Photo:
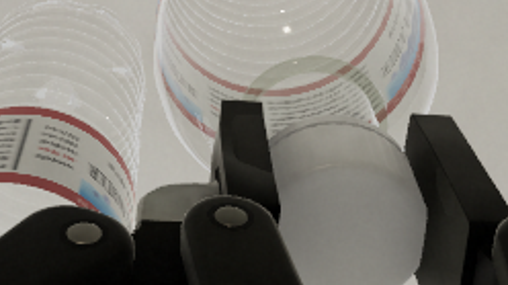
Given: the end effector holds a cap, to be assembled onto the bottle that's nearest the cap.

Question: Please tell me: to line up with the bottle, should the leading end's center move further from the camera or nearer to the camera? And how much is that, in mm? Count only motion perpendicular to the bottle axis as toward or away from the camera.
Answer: Further, 1.8 mm
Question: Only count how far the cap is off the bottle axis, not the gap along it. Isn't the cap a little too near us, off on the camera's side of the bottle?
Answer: Yes
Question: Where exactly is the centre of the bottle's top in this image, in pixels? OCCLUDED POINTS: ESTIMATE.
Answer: (311, 128)
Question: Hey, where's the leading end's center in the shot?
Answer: (328, 190)
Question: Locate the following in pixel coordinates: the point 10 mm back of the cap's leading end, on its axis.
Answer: (337, 222)
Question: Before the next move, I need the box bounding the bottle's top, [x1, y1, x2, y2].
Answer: [234, 58, 387, 195]
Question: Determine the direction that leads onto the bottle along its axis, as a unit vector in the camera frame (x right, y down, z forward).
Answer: [0.00, -0.36, 0.93]
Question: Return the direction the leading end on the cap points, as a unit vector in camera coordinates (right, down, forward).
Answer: [-0.01, -0.34, 0.94]
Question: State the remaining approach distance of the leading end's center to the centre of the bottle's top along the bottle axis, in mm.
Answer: 25.1 mm
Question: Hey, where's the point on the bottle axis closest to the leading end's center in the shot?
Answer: (330, 199)
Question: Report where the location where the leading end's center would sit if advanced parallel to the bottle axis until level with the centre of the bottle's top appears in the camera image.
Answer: (310, 120)
